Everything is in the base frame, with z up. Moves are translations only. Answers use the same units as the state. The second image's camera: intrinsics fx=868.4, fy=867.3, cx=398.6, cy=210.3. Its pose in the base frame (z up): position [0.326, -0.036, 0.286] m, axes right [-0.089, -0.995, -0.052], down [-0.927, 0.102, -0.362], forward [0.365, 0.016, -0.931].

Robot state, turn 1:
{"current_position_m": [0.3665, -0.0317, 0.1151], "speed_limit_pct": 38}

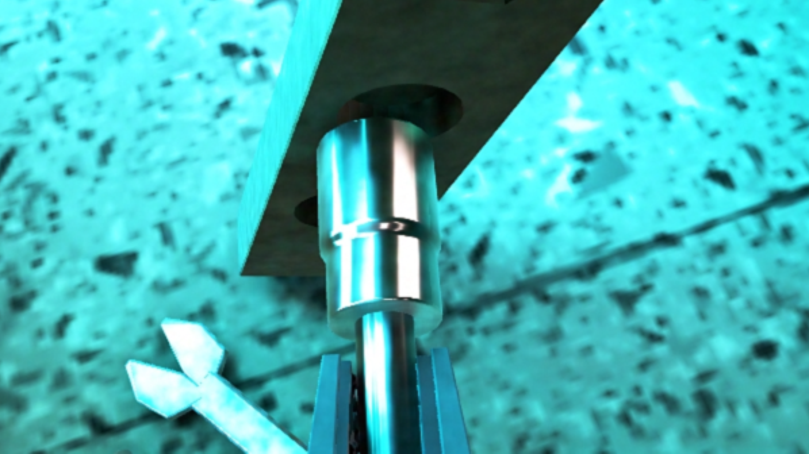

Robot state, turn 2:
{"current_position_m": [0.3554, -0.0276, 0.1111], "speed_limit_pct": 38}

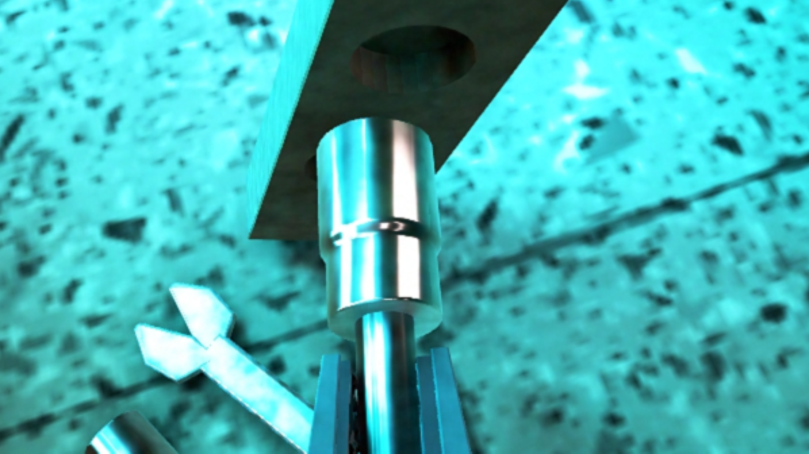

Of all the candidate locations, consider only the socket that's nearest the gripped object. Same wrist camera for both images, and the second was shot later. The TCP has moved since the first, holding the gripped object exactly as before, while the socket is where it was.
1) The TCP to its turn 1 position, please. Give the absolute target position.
[0.3665, -0.0317, 0.1151]
